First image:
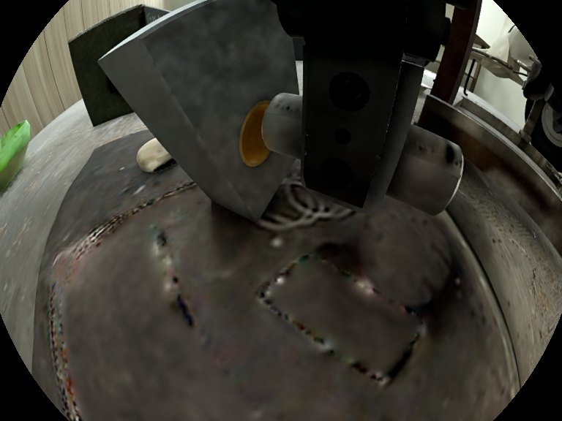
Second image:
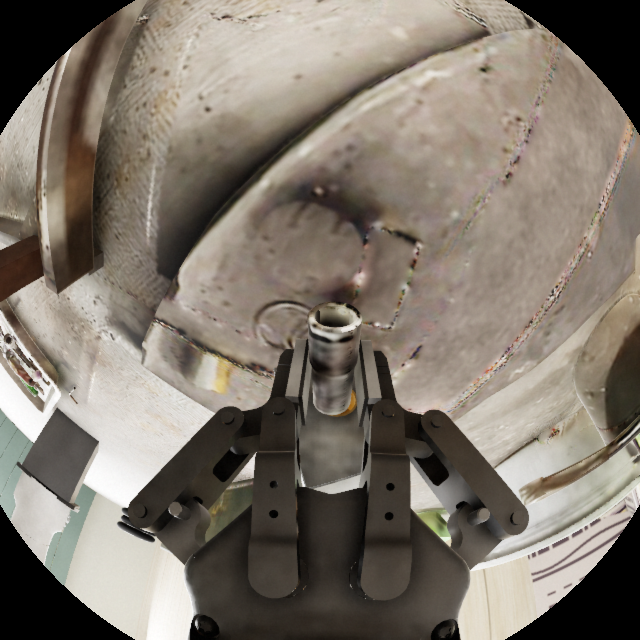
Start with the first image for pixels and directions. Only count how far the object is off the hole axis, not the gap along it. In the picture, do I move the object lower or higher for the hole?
Move it lower in the picture.
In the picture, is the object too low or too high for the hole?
It's too high in the picture.
